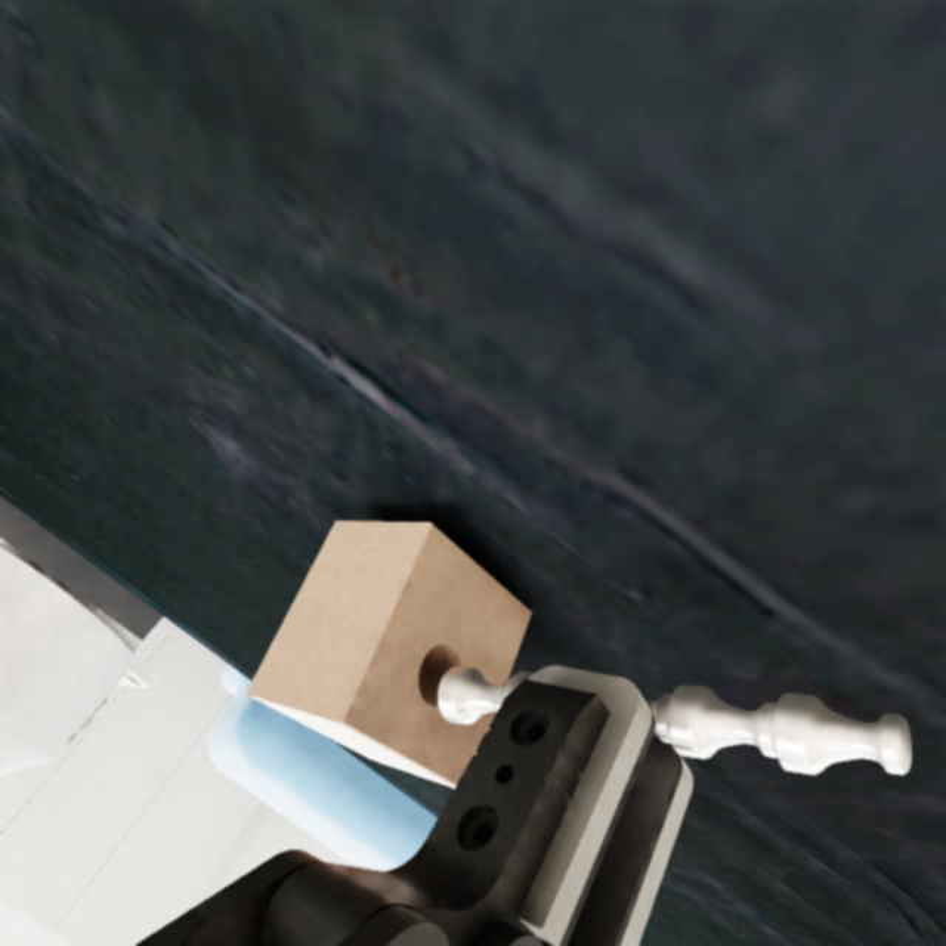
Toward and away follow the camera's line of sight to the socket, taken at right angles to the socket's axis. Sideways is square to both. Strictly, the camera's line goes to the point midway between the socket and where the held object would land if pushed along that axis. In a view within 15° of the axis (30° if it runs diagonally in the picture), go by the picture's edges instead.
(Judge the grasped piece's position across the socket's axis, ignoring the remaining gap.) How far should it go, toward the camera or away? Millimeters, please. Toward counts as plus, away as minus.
-8.4 mm
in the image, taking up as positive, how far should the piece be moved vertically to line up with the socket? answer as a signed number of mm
+3.2 mm
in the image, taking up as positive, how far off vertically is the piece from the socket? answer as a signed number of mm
-3.2 mm
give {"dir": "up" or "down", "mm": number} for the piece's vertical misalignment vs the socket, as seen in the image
{"dir": "down", "mm": 3.2}
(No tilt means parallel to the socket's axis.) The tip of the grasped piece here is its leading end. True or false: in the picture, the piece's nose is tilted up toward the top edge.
False
